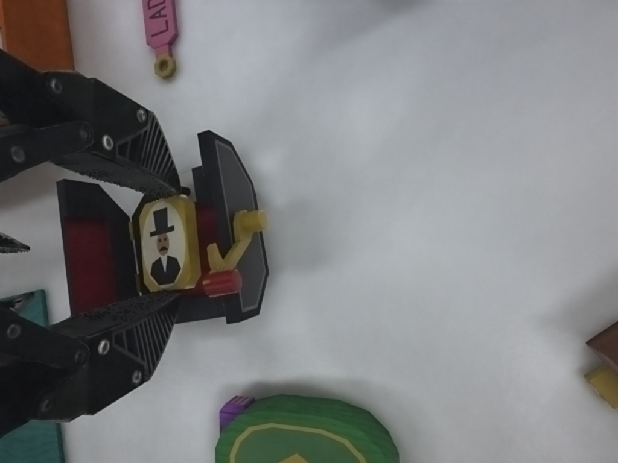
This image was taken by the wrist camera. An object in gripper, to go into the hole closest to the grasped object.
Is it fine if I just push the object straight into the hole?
No. Tilt the object's tail end 14 deg towards the camera, pivoting on its leading end. Twist it 2 deg counterclockwise, as seen from its tail end. Shift the object 3.9 mm down in the image and 2.5 mm towards the camera. Then slide it straight in.
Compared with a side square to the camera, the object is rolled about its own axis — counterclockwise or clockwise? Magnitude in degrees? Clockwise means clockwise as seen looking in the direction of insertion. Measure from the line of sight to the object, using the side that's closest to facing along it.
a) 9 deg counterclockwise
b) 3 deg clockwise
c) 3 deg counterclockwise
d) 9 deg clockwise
a
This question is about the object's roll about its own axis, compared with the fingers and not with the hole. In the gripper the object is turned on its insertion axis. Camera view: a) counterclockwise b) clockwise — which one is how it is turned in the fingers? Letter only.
a
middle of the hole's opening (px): (190, 251)
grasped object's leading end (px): (174, 244)
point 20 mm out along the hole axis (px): (166, 252)
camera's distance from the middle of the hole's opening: 21.9 cm
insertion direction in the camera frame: [0.32, 0.04, 0.94]
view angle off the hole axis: 36 deg
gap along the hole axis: 10.6 mm
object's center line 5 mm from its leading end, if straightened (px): (168, 244)
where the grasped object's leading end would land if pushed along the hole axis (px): (187, 244)
